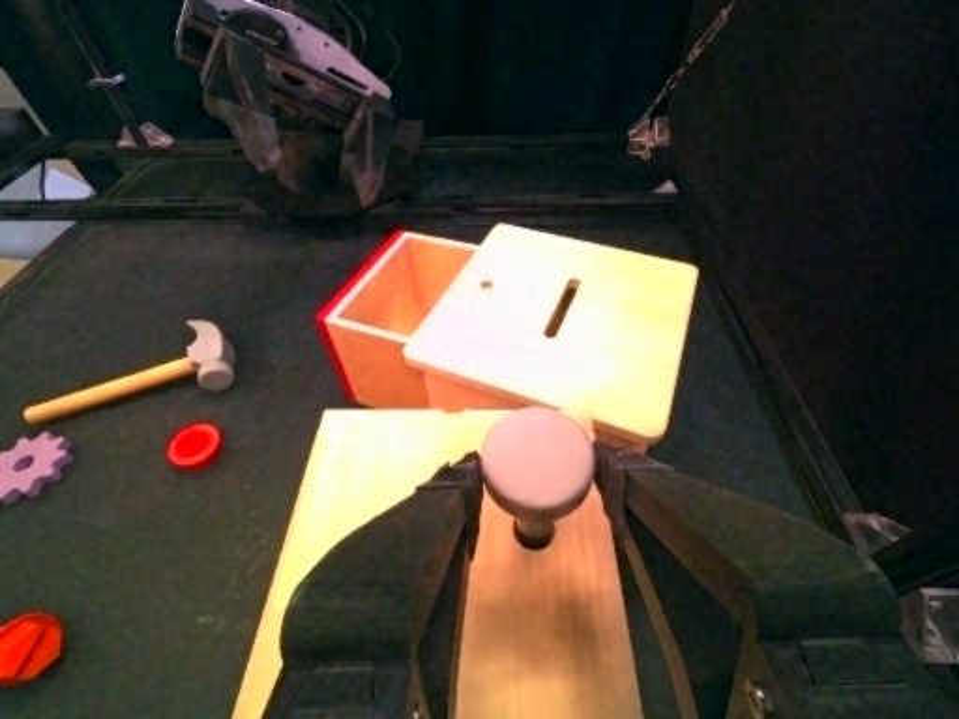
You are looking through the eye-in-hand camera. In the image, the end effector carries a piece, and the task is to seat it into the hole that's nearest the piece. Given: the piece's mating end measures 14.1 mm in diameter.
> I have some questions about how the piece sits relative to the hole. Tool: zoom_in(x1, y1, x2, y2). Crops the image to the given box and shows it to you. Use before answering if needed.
zoom_in(440, 410, 630, 600)
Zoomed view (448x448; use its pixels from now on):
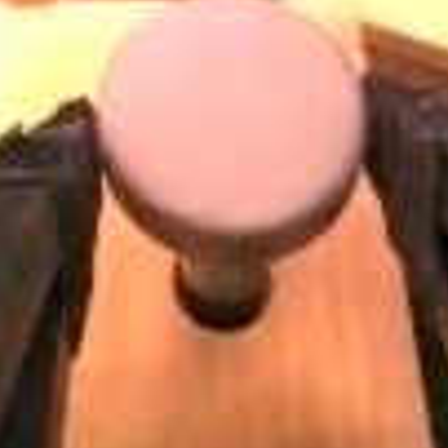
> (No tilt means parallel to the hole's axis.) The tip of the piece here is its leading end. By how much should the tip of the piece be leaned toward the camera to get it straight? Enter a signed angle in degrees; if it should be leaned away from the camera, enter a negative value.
4°
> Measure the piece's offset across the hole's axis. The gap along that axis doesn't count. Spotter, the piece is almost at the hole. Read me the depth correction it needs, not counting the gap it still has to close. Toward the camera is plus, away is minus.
+2.3 mm
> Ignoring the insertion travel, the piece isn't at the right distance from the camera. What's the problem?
It's too far from the camera.
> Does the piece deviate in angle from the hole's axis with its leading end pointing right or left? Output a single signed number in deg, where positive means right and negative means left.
2
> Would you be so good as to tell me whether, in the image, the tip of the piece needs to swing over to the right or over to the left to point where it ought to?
It needs to swing 2° over to the left.
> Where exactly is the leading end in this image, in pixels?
(223, 260)
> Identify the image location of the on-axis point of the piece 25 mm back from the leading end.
(226, 199)
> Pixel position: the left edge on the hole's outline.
(172, 270)
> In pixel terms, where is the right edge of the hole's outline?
(272, 291)
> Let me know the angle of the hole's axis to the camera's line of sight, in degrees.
22
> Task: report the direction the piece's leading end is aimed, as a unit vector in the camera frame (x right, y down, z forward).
[0.08, 0.62, 0.78]
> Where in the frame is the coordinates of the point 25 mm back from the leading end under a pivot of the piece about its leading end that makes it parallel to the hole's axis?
(234, 190)
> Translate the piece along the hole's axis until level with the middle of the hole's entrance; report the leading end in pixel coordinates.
(222, 266)
